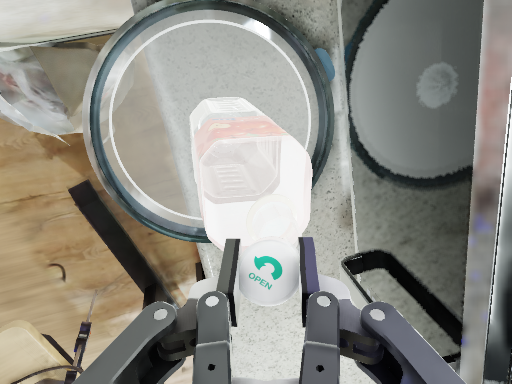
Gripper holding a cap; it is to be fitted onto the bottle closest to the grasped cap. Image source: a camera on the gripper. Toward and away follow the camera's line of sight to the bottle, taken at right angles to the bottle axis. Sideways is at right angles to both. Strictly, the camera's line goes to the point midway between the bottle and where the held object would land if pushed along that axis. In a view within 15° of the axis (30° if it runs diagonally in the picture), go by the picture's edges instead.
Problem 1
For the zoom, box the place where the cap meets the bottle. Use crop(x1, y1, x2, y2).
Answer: crop(200, 200, 340, 340)
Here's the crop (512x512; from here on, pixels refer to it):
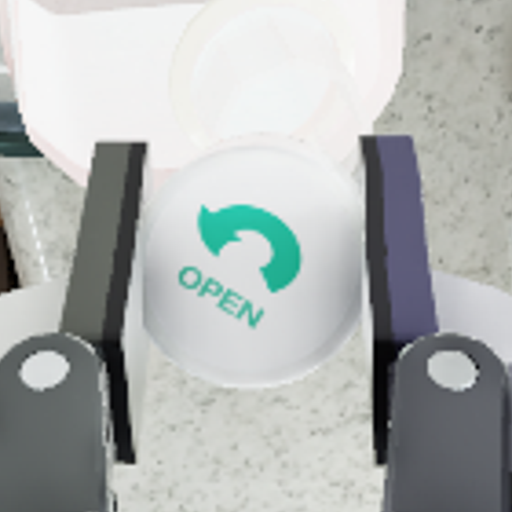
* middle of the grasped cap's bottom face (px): x=261, y=246
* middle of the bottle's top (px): x=291, y=135
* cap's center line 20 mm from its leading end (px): x=257, y=264
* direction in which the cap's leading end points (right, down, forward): [0.07, 0.09, 0.99]
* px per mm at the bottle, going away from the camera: 5.7
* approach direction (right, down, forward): [-0.19, -0.35, 0.92]
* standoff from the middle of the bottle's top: 16.7 mm
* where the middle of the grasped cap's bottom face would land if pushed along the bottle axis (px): x=237, y=186

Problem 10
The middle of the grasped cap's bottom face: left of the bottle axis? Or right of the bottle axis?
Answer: left

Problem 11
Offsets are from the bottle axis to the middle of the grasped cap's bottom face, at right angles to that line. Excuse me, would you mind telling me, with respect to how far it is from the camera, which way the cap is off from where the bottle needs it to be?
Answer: Too far from the camera

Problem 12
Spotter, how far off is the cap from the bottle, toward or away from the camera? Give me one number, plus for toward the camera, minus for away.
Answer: -3.9 mm

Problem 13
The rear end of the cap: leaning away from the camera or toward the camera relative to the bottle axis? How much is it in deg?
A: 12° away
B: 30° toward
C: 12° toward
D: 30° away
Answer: B

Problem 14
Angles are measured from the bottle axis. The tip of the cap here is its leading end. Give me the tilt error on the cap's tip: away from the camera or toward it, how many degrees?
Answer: Away from the camera, 30°

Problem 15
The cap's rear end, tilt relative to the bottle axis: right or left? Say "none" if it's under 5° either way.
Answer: none

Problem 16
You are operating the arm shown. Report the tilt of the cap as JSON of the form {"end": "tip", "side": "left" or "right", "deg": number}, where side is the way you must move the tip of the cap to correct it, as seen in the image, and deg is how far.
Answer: {"end": "tip", "side": "left", "deg": 3}
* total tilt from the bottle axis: 30°
